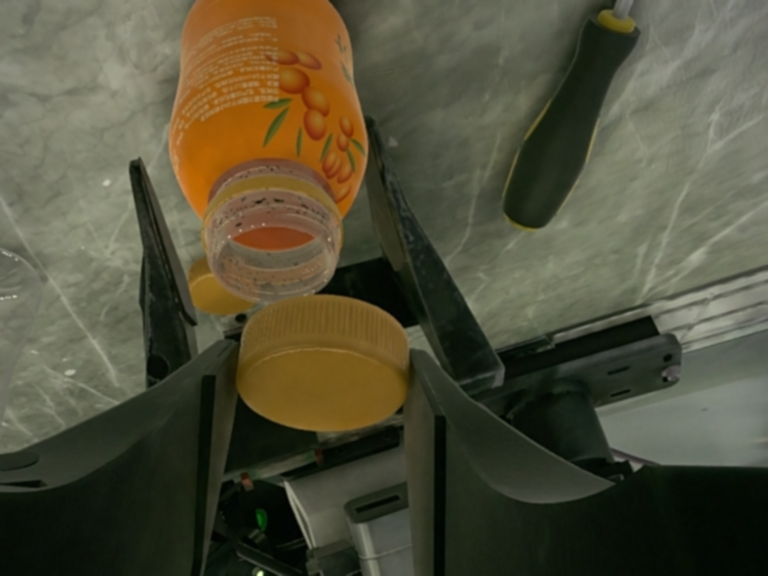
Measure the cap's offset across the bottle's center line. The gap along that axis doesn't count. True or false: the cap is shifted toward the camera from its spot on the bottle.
True
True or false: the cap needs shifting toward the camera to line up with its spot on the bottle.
False
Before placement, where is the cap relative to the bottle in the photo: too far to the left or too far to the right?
It's too far to the right.
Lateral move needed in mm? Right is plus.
-12 mm
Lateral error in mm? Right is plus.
12 mm
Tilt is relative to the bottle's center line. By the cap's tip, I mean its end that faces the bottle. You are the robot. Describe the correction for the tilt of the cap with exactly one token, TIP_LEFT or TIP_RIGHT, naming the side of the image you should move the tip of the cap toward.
TIP_LEFT
